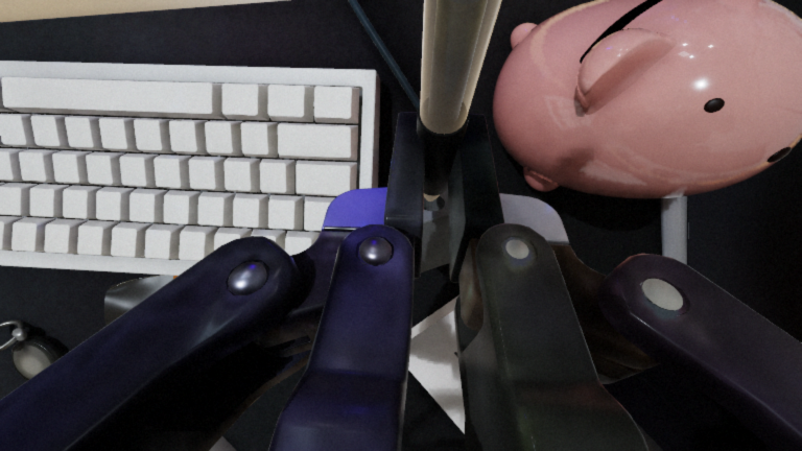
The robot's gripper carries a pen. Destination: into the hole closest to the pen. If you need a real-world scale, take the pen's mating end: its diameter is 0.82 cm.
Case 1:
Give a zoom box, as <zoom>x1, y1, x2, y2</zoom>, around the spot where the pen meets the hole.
<zoom>370, 80, 520, 230</zoom>
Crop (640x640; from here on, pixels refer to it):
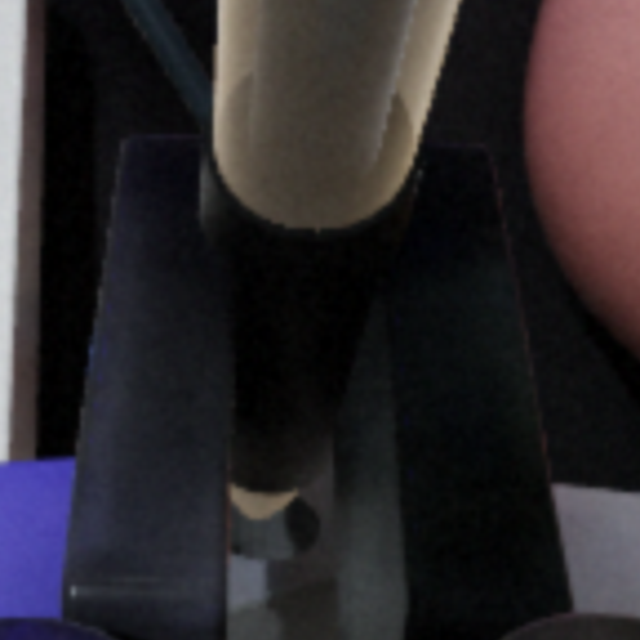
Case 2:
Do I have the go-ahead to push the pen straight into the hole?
Not yet. Swing the pen's rear end 33.3° further from the camera, pivoting on its leading end. Shift the pen 3.5 mm further from the camera. Then push it straight in.
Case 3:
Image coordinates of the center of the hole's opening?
(263, 522)
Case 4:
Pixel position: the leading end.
(257, 499)
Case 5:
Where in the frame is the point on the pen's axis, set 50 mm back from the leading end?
(305, 198)
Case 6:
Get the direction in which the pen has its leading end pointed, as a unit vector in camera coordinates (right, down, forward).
[0.05, 0.22, 0.97]
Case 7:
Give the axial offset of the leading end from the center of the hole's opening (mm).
5.5 mm
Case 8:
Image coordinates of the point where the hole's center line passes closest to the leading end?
(268, 477)
